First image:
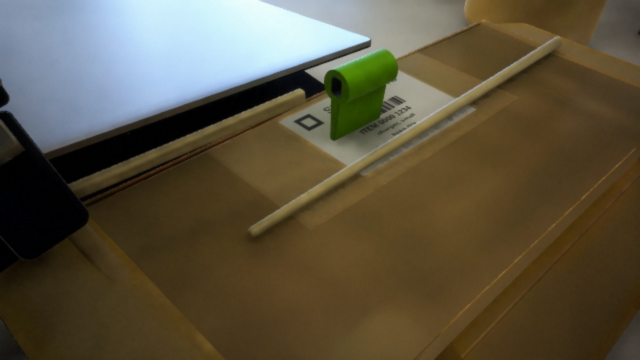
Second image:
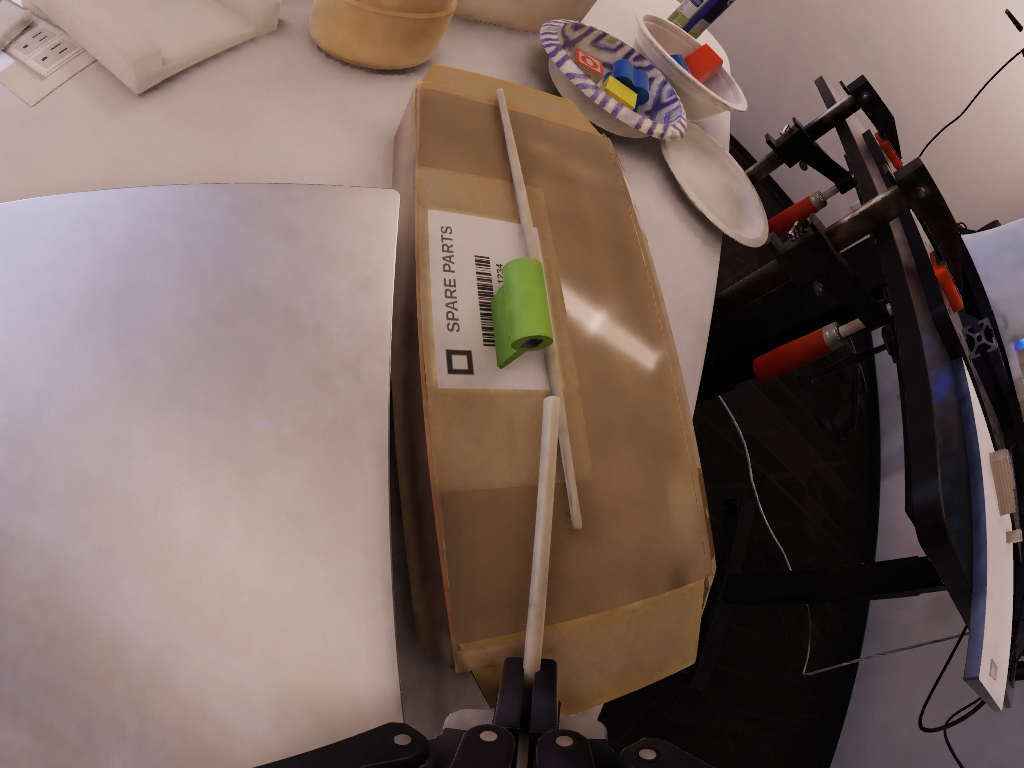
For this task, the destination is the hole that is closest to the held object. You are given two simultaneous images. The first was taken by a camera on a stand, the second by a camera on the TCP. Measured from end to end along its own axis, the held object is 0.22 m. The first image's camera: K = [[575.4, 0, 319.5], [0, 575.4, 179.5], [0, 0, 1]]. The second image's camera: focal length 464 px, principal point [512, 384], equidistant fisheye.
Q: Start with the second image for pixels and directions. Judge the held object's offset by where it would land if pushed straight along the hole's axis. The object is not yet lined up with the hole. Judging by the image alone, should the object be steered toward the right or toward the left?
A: Toward the left

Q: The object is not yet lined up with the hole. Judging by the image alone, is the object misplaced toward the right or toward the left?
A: Toward the right

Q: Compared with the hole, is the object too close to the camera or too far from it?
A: Too close

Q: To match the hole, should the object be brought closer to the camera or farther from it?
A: Farther

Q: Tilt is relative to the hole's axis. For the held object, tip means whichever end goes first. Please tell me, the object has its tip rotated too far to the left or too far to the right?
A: Too far to the right.
